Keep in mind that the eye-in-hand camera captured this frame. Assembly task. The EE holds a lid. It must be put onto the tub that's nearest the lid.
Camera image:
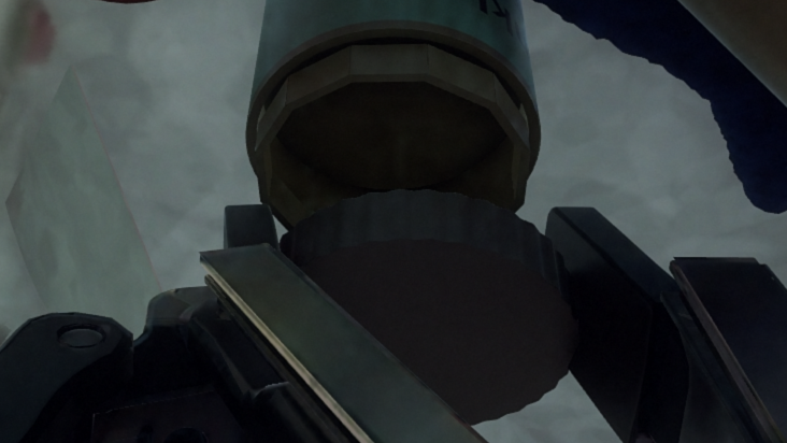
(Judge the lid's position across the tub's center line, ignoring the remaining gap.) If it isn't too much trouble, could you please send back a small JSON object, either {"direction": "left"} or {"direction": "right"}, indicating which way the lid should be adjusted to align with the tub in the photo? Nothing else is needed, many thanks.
{"direction": "left"}
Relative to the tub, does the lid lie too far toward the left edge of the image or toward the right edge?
It lies too far toward the right edge.
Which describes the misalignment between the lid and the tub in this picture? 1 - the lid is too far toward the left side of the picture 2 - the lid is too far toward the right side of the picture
2
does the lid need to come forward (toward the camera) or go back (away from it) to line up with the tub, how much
forward, 18 mm
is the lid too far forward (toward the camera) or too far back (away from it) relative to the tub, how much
too far back, 18 mm
